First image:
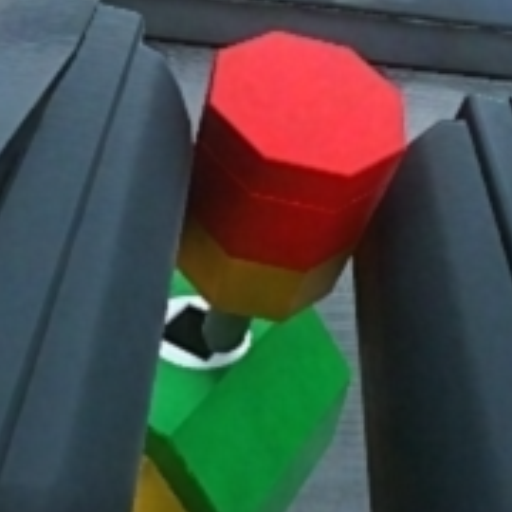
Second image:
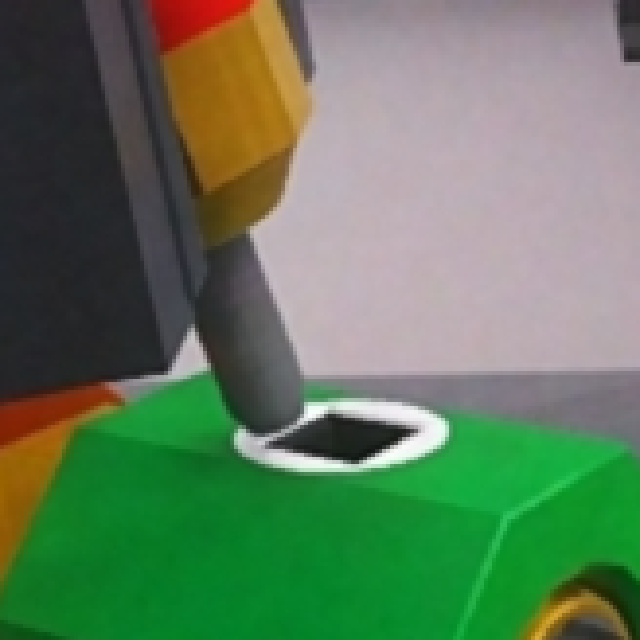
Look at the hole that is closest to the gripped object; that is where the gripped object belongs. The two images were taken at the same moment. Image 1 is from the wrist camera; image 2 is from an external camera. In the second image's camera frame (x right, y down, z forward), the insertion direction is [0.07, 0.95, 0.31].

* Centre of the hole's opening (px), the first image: [197, 330]
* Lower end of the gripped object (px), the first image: [220, 341]
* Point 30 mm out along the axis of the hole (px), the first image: [228, 98]
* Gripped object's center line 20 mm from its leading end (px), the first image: [260, 231]
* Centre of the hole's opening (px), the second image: [341, 435]
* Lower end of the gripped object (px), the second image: [277, 425]
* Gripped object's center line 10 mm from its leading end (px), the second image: [219, 275]
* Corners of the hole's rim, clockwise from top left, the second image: [263, 442], [329, 411], [418, 428], [353, 460]
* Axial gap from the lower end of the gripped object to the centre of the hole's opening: 2 mm
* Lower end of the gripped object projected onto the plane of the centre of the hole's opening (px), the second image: [279, 450]
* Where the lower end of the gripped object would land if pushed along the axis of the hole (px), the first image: [218, 352]

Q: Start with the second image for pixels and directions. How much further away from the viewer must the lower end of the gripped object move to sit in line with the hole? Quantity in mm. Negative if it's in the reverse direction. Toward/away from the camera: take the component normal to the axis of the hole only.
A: 2

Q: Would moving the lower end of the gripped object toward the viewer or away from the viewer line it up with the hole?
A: Away

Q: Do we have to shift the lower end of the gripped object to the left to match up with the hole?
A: No

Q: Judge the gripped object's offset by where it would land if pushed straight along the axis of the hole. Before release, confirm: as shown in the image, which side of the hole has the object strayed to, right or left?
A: Left

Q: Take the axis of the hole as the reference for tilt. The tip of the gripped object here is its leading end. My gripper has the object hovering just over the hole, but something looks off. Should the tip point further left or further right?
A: Further left.

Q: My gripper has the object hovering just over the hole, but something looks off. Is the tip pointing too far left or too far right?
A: Too far right.

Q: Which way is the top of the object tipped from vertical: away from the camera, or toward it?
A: toward

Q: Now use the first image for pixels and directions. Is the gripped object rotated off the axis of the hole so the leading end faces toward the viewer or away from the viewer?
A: Away

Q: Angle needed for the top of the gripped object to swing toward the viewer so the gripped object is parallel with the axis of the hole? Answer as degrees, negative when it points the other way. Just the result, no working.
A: -16.0
